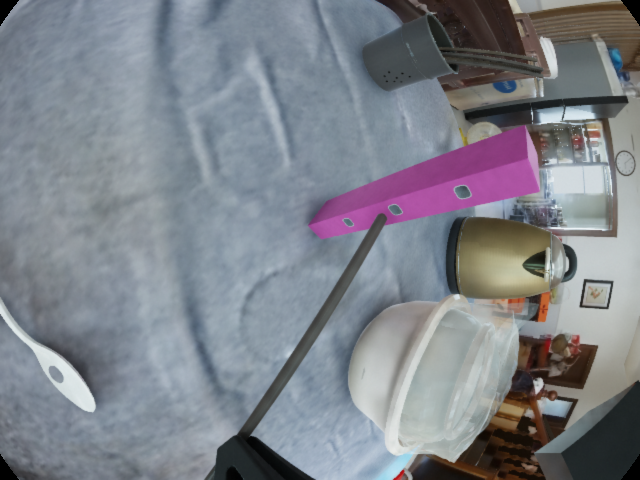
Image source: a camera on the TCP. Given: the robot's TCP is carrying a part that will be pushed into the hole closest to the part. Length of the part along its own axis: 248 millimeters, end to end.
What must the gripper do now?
Shift the part 4.5 mm right and 2.2 mm closer to the camera. Then guide it straight in.
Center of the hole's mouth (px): (395, 209)
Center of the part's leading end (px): (382, 216)
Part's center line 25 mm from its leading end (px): (364, 248)
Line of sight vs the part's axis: 53°
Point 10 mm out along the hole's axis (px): (388, 221)
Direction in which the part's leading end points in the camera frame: [0.52, -0.74, 0.43]
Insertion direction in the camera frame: [0.53, -0.73, 0.43]
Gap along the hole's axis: 7.2 mm
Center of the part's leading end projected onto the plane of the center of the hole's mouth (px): (387, 208)
